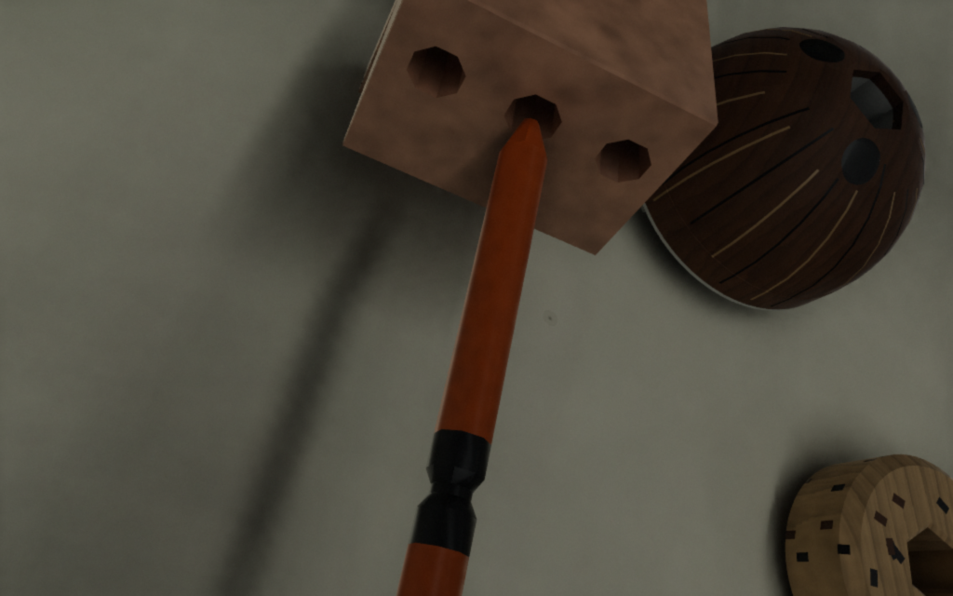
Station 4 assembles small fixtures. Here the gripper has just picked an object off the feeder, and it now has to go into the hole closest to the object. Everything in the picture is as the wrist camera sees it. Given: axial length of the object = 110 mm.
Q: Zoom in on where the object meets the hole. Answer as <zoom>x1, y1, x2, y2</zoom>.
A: <zoom>370, 0, 620, 250</zoom>
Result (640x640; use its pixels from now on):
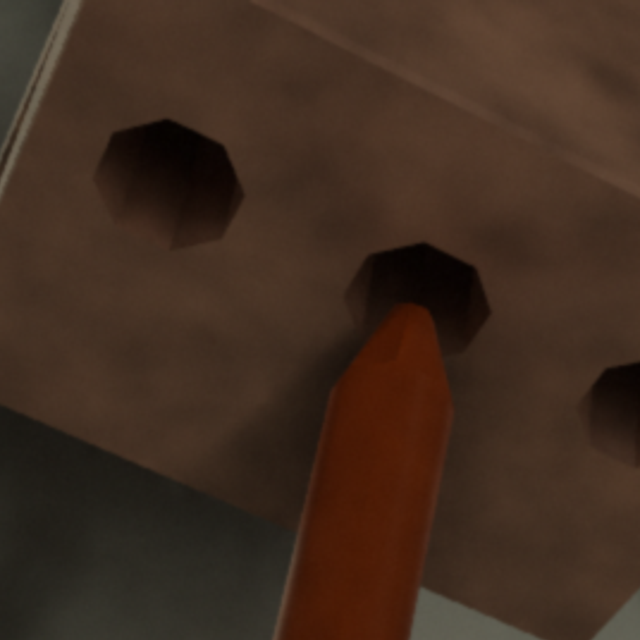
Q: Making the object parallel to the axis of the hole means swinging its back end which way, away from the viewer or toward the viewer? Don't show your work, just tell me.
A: toward
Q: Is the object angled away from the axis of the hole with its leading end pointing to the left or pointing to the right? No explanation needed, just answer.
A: right
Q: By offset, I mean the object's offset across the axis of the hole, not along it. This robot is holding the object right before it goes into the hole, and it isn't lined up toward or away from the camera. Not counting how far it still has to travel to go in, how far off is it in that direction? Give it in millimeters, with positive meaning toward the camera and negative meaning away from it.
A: -0.7 mm
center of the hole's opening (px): [416, 304]
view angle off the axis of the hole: 37.9°
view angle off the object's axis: 50.5°
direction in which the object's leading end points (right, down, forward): [0.20, -0.88, 0.44]
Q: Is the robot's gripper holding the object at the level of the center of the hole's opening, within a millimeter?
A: yes
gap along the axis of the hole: 0.4 mm
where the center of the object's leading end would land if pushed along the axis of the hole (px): [411, 313]
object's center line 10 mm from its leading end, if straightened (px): [392, 433]
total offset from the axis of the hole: 0.7 mm
